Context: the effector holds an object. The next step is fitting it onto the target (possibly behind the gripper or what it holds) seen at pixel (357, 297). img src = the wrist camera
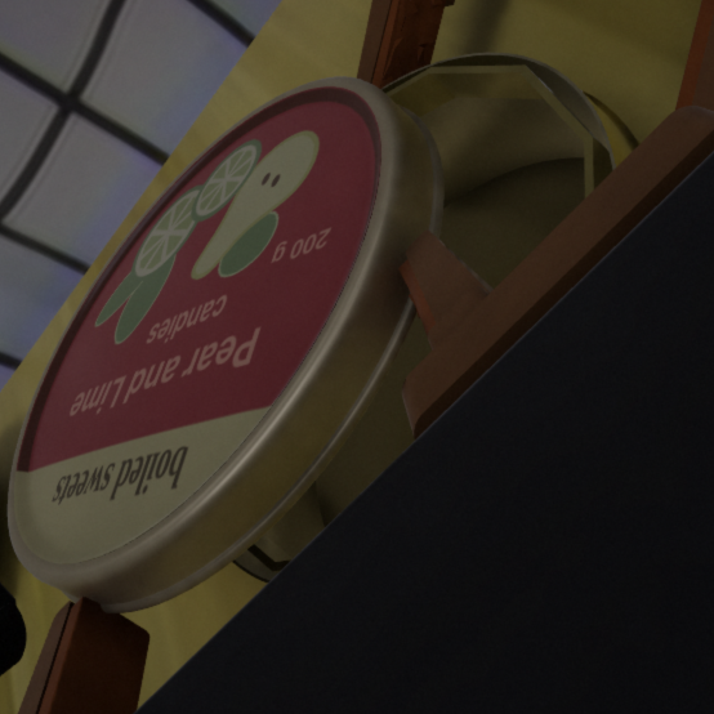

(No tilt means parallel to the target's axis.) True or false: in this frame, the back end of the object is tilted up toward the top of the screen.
True

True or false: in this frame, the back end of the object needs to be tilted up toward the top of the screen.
False

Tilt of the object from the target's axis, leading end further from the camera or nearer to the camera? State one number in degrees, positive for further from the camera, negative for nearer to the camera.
-5

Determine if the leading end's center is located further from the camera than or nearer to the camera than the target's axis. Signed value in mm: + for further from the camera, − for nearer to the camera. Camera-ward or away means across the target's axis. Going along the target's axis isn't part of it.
16

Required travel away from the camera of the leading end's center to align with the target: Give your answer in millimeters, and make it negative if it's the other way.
-16

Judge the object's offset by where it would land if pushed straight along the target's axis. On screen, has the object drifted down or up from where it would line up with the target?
Down

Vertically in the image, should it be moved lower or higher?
Higher
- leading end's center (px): (224, 334)
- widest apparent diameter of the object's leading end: 592 px
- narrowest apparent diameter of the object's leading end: 258 px
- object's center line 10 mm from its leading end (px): (179, 304)
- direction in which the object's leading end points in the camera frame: [0.68, 0.51, 0.52]
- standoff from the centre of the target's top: 10 mm
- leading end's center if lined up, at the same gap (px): (316, 272)
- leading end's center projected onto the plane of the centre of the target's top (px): (265, 355)
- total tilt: 8°
